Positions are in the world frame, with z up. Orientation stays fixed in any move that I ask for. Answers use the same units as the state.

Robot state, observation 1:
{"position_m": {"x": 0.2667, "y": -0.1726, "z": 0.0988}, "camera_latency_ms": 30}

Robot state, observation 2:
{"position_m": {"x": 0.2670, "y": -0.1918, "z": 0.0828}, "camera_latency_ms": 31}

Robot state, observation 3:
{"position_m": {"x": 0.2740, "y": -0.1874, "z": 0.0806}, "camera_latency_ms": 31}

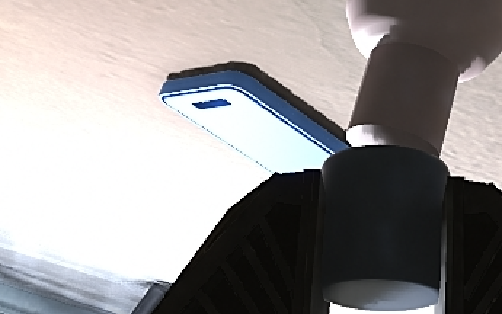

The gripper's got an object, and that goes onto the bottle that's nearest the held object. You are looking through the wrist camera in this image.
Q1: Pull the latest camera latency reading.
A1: 31 ms

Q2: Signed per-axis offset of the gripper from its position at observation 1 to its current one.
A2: {"x": 0.0073, "y": -0.0148, "z": -0.0182}

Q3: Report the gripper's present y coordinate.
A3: -0.1874

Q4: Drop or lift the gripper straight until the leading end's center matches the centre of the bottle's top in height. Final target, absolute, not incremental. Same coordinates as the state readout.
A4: {"x": 0.2740, "y": -0.1874, "z": 0.0778}
